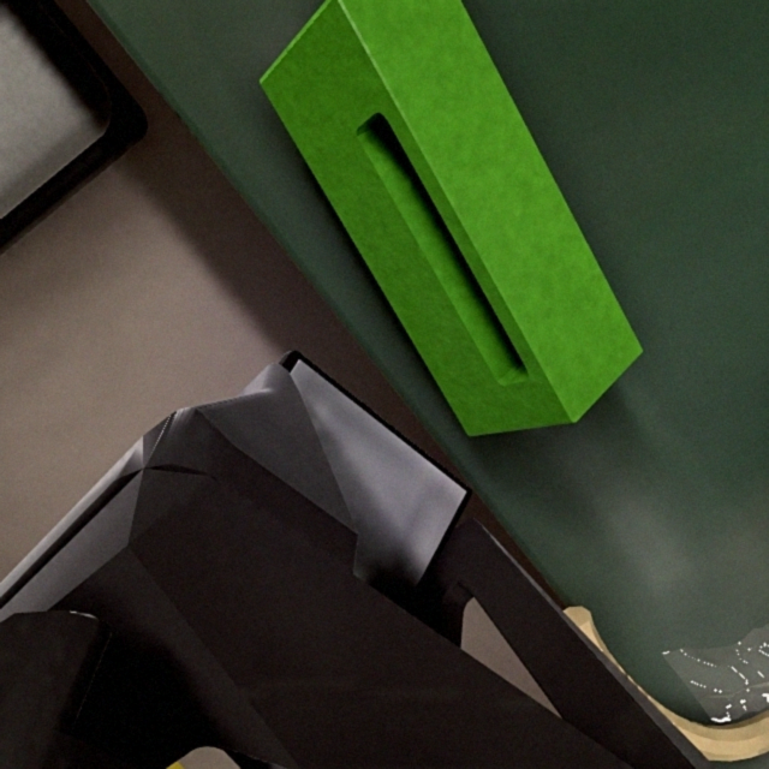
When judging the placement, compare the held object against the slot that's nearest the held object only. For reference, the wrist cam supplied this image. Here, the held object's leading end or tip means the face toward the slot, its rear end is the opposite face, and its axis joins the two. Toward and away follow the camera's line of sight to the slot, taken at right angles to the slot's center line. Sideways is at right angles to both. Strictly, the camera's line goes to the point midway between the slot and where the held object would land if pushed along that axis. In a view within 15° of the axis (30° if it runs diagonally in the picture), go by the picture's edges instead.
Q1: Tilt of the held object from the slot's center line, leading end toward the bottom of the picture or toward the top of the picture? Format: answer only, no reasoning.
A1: Up
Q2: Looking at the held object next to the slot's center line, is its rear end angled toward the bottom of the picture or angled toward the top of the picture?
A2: Down
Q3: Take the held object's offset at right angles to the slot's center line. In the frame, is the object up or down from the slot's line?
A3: It's down from the line in the frame.
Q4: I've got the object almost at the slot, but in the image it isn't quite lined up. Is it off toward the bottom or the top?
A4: bottom
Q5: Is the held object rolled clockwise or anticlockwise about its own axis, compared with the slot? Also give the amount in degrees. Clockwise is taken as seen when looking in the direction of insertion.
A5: 1.2° anticlockwise
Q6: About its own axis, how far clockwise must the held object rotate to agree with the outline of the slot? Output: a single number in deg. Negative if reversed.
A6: 1.2
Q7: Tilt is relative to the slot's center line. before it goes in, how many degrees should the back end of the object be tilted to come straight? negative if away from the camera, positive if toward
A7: +9.4°
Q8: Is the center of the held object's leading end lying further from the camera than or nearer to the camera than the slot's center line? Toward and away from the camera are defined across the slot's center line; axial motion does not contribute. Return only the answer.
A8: Further
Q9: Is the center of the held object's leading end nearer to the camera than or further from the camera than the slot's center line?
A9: Further
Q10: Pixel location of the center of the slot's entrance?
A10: (444, 256)
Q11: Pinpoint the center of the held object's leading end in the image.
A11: (384, 423)
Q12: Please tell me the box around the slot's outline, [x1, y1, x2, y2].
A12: [353, 108, 532, 386]
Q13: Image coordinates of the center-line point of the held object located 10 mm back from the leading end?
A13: (360, 463)
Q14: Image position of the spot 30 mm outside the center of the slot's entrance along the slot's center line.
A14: (326, 339)
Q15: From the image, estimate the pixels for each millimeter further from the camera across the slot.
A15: 3.8
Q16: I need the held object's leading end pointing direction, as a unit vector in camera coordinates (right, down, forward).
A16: [0.49, -0.80, 0.36]
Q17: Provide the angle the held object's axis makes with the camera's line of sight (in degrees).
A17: 71.5
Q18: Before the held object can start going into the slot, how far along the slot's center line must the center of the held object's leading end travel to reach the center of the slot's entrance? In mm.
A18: 11.8 mm
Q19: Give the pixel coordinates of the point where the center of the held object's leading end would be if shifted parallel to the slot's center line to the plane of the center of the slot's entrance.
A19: (420, 393)
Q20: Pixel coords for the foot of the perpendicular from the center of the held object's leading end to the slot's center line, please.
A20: (401, 286)
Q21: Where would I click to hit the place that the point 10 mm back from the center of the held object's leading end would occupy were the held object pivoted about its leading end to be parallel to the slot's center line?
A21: (351, 451)
